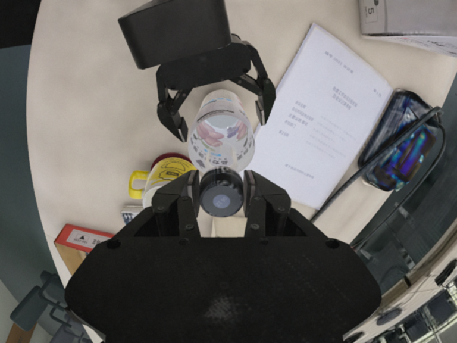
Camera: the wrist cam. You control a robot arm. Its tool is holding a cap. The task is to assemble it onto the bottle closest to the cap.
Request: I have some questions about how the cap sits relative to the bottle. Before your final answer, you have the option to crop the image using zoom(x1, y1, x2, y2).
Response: zoom(170, 120, 270, 220)
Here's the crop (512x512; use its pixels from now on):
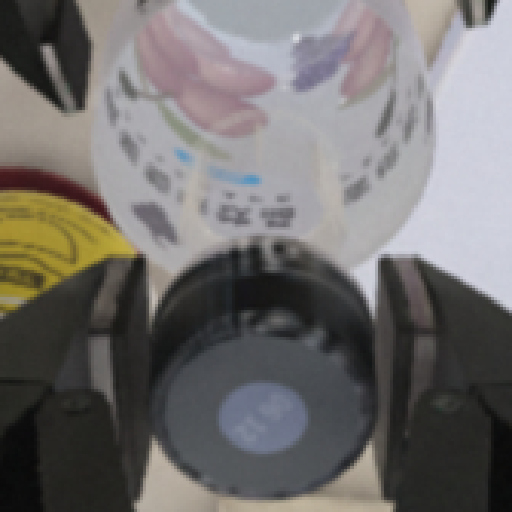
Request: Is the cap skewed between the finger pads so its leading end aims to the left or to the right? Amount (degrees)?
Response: 0.1° right
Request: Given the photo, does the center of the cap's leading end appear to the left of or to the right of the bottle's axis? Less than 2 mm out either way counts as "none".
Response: none
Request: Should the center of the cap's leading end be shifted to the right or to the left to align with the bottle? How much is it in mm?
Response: 0 mm
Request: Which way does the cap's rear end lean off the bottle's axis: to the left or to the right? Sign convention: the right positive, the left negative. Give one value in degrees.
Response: -0.3
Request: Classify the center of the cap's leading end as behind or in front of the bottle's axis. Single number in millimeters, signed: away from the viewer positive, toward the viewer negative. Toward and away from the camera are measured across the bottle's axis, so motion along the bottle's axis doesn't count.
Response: +5
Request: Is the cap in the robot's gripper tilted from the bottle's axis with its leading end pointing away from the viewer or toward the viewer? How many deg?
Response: 0.9° away
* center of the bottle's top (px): (262, 241)
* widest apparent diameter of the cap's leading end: 220 px
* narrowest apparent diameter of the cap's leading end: 186 px
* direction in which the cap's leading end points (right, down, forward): [-0.03, -0.49, 0.87]
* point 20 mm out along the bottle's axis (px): (263, 311)
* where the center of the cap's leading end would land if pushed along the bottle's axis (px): (262, 269)
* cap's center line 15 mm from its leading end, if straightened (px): (263, 395)
